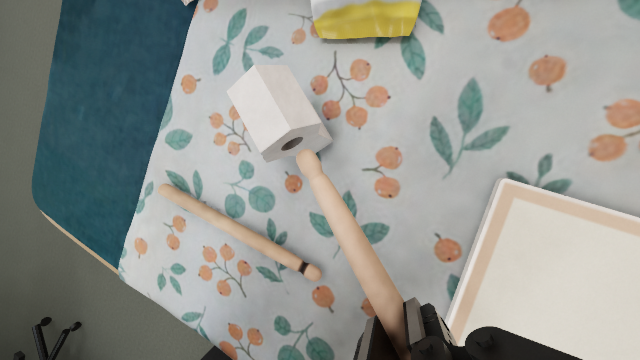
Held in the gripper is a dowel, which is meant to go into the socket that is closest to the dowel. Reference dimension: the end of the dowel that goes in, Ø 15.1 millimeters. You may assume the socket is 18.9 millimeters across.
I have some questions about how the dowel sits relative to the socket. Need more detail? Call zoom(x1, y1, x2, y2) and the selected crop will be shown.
zoom(220, 100, 350, 230)
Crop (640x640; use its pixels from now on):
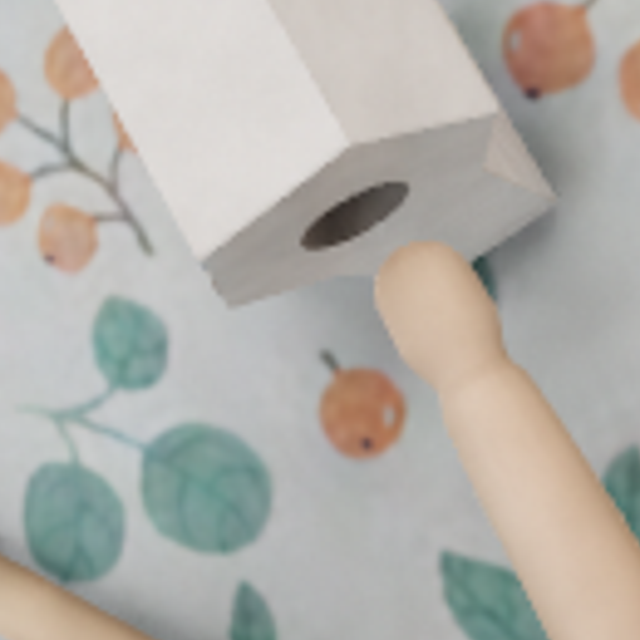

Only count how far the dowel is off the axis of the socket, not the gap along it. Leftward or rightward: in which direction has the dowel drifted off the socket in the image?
Rightward

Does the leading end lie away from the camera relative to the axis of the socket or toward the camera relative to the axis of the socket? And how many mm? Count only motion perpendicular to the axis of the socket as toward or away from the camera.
Hard to tell from this view: somewhere between 9 mm toward and 2 mm away. A closer look or another angle would help.

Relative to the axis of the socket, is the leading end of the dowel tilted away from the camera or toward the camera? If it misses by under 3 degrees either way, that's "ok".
Away

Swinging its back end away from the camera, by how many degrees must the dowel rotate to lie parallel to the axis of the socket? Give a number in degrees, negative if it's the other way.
+15.2
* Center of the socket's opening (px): (355, 216)
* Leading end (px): (403, 251)
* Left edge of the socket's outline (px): (302, 247)
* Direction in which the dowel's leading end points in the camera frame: [-0.46, -0.81, 0.37]
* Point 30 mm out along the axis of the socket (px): (450, 383)

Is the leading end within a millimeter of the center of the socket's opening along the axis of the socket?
No
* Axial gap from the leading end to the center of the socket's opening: 11 mm
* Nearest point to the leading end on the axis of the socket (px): (388, 274)
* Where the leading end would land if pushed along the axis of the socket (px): (368, 191)
